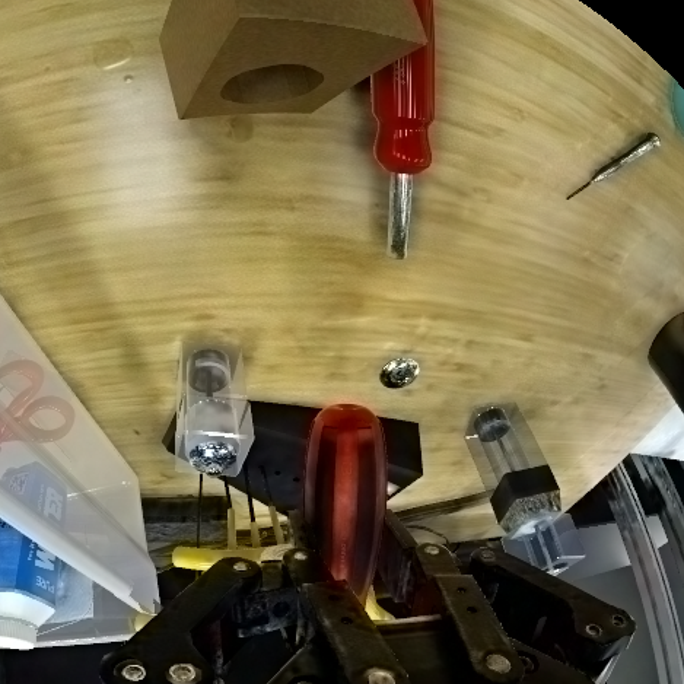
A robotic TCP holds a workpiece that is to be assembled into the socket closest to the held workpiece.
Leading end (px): (346, 406)
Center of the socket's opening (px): (271, 85)
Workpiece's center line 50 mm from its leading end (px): (343, 535)
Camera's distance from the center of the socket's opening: 14.8 cm
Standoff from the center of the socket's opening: 111 mm
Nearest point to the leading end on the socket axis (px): (331, 409)
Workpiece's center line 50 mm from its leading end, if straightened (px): (355, 524)
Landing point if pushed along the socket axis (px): (289, 84)
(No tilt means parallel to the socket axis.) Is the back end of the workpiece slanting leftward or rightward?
It slants leftward.
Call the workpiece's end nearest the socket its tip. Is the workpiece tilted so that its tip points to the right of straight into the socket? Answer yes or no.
yes
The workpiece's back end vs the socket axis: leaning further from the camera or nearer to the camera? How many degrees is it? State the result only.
Nearer, 9°
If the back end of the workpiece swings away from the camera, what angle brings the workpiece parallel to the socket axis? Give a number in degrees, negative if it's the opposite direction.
9
